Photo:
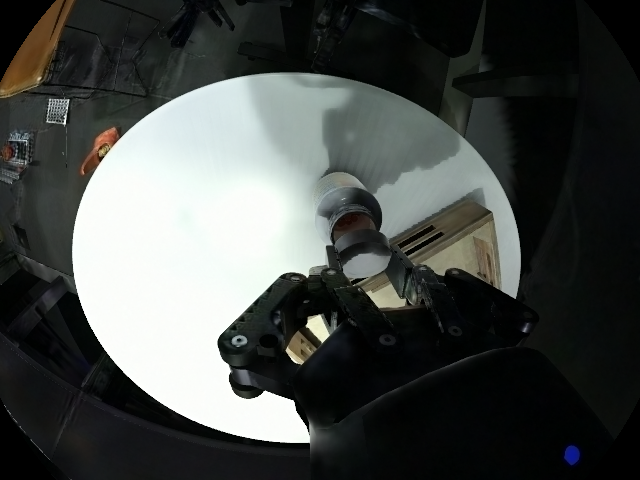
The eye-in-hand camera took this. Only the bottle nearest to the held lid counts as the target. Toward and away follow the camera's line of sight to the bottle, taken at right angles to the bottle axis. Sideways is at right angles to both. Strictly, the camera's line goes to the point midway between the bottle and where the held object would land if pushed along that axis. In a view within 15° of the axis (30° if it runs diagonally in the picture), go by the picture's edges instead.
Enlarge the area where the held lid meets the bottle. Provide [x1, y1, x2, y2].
[300, 190, 430, 320]
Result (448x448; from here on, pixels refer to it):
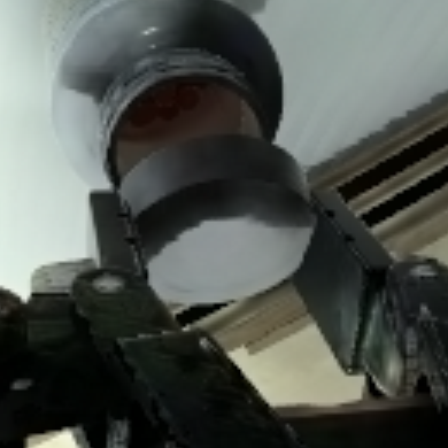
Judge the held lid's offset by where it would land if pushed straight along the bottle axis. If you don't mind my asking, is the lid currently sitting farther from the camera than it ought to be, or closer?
farther
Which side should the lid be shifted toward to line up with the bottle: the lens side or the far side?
the lens side
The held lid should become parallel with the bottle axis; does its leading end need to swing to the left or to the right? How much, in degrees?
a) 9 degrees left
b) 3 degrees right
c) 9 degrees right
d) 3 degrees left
a
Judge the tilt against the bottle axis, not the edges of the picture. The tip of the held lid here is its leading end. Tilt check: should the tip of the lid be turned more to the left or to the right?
left
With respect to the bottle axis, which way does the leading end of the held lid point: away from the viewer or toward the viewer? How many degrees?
18 degrees toward
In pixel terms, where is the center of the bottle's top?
[190, 152]
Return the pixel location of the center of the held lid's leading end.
[210, 204]
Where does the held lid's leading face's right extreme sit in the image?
[305, 175]
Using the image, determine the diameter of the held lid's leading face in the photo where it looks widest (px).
196
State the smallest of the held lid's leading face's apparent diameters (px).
127
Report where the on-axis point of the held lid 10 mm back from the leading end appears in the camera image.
[218, 242]
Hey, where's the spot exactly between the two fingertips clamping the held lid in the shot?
[209, 235]
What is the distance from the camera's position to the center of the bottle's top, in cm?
17.7 cm
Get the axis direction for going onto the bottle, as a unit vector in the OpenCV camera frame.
[-0.06, -0.44, 0.90]
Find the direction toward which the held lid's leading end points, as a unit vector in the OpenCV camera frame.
[-0.04, -0.72, 0.69]
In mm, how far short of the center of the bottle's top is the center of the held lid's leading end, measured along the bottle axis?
9.6 mm
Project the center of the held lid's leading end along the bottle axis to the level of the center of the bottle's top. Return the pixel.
[201, 182]
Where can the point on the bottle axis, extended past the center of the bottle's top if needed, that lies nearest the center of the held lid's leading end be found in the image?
[199, 172]
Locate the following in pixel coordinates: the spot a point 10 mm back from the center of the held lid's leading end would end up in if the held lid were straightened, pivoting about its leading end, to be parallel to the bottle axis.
[221, 229]
